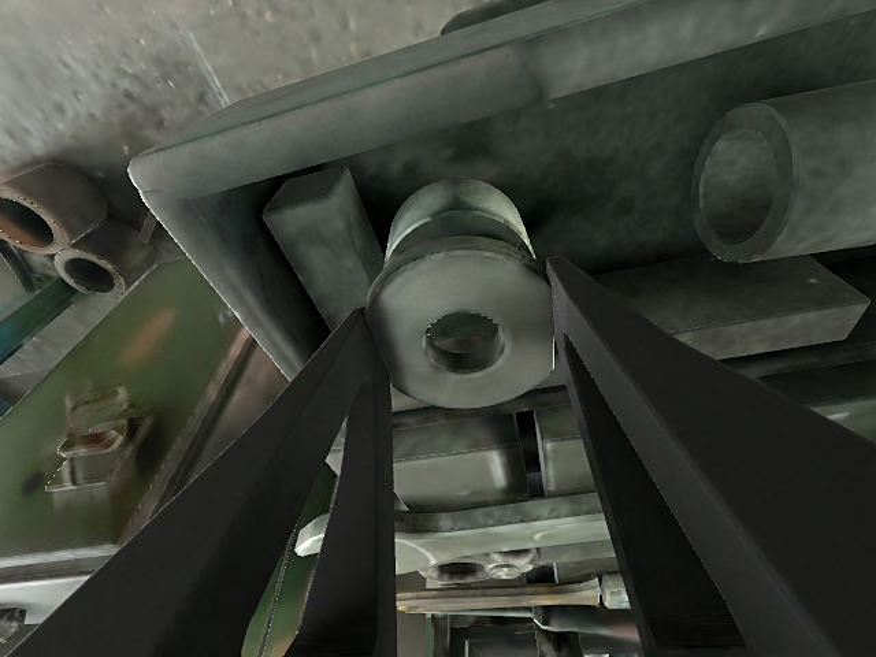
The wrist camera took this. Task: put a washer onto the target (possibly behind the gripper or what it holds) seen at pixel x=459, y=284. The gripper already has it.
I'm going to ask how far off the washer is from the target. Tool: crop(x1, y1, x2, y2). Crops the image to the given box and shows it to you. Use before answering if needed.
crop(350, 160, 640, 450)
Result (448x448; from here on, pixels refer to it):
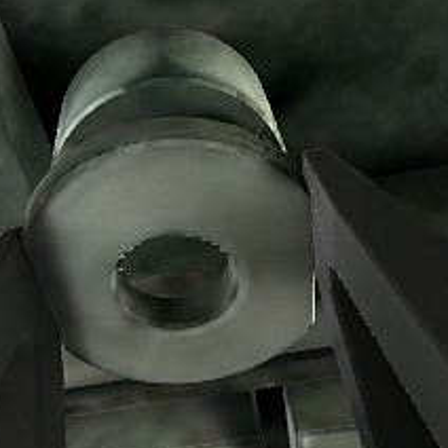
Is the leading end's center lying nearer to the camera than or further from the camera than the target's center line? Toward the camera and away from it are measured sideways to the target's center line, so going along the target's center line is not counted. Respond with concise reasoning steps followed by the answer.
Leading end at (172, 254), target at (168, 192)
Gap along the axis ≈ 13.5 mm
Pushed straight on, it lands at (168, 202)
Its miss has a component of 9.4 px further from the camera
Scale that way ≈ 4.77 px/mm
Offset = 9.4 / 4.77 = 2.0 mm
Answer: further
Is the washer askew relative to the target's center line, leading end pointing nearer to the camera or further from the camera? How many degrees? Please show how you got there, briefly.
If it were straight, the washer would be seen about 42° from end-on
It's seen about 39° from end-on
Its back end leans 42 - 39 = 3° nearer to the camera, so its leading end points further from the camera
Answer: 3° further
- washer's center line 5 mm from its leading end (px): (173, 276)
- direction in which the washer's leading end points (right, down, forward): [0.02, -0.64, 0.77]
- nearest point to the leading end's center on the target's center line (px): (173, 244)
